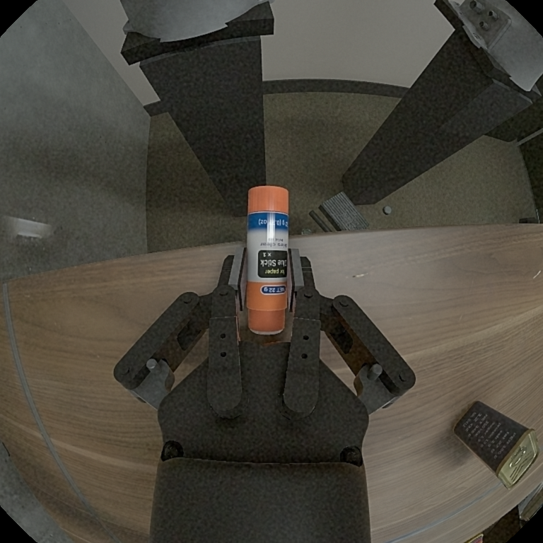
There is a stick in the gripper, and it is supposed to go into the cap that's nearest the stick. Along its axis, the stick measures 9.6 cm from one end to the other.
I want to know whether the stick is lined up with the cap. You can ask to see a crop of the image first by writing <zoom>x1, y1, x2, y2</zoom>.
<zoom>140, 200, 350, 410</zoom>
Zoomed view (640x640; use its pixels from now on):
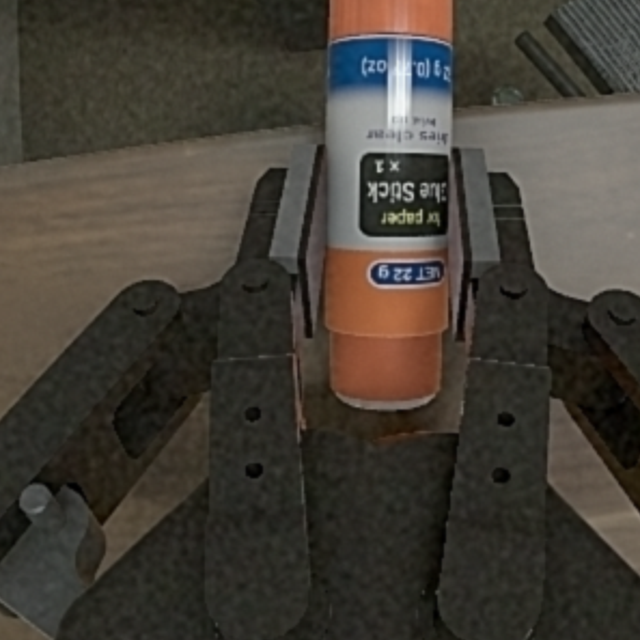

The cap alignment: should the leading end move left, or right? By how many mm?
right, 0.4 mm

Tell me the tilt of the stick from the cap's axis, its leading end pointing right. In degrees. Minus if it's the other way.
-11

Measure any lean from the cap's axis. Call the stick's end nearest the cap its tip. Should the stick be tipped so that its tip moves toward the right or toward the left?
Its tip should move toward the right.

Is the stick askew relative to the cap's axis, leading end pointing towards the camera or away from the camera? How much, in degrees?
away, 4 degrees

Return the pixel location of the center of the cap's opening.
(398, 450)

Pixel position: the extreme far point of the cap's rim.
(395, 435)

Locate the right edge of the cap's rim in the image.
(451, 439)

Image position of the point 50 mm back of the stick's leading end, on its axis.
(388, 175)

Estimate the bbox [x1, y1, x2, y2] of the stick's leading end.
[335, 383, 435, 411]

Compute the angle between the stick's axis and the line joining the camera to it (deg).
73 degrees

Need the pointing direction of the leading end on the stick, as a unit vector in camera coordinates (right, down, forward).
[-0.01, 1.00, 0.05]

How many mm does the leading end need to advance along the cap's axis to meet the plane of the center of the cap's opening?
13.4 mm

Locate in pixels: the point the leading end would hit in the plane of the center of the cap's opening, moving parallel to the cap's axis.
(396, 451)
